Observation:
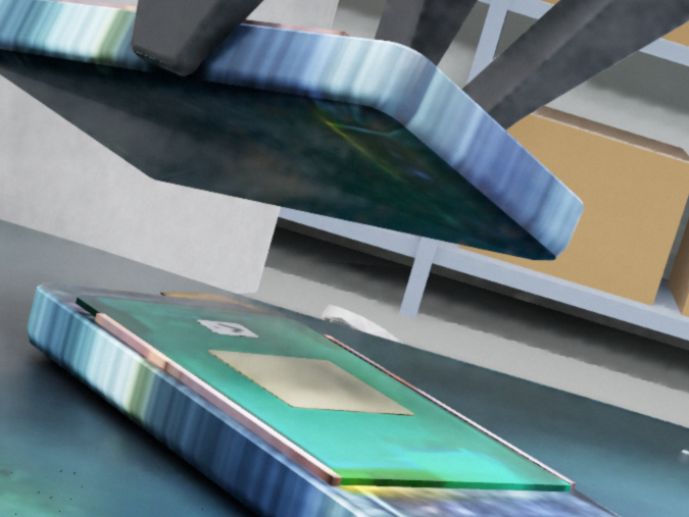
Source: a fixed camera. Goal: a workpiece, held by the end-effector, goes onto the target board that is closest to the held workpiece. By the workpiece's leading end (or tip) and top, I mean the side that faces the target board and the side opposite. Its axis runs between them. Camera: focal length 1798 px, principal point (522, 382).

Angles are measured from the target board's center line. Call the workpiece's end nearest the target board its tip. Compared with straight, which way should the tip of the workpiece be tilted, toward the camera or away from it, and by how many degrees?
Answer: Away from the camera, 21.8°

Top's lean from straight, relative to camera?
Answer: 21.8° away from the camera.

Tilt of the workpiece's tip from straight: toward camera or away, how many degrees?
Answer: Toward, 21.8°

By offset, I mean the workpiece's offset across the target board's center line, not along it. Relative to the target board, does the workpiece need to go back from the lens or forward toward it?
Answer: Forward toward the lens, 20.7 mm.

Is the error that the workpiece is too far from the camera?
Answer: Yes

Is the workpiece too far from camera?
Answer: Yes

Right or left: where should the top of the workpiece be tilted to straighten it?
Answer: left

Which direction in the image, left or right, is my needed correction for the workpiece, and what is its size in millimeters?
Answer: Right, 21.5 mm
